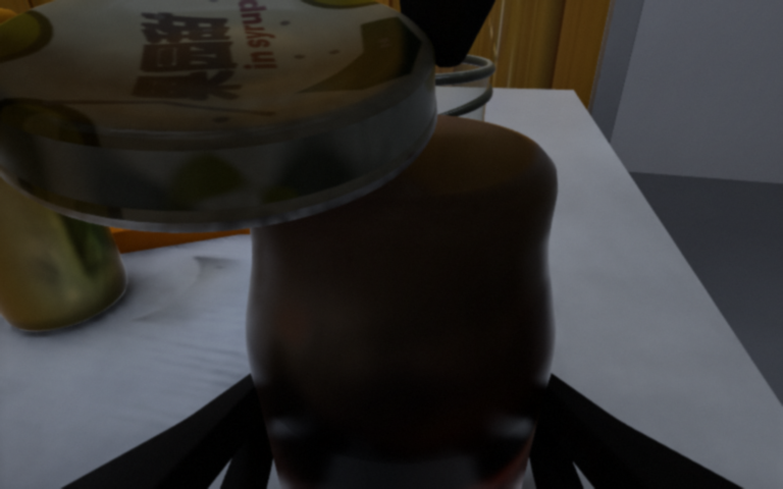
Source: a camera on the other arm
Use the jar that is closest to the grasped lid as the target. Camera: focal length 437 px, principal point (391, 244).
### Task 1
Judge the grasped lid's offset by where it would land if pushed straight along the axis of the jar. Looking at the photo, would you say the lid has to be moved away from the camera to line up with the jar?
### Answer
Yes
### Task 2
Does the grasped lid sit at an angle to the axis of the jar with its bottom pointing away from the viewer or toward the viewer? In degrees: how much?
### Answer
14° away
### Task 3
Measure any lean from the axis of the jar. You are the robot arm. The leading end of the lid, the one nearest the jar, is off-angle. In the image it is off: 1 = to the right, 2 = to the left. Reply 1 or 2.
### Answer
2
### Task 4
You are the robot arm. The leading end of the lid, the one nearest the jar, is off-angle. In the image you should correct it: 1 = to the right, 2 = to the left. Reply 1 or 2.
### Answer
1
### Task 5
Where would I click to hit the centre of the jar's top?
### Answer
(398, 144)
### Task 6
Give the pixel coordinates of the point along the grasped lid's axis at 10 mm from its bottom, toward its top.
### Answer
(223, 29)
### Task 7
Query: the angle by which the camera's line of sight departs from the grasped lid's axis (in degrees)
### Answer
65
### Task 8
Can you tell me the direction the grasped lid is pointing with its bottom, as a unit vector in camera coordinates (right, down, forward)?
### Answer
[-0.06, 0.72, 0.69]
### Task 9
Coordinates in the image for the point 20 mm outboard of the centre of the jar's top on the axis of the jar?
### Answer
(397, 12)
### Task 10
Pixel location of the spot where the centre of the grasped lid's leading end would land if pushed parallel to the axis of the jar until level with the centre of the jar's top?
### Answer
(248, 160)
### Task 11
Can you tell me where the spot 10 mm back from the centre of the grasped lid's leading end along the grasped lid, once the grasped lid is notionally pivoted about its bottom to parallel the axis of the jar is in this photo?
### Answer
(223, 26)
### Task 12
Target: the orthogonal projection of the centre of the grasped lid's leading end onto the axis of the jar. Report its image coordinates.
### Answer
(398, 89)
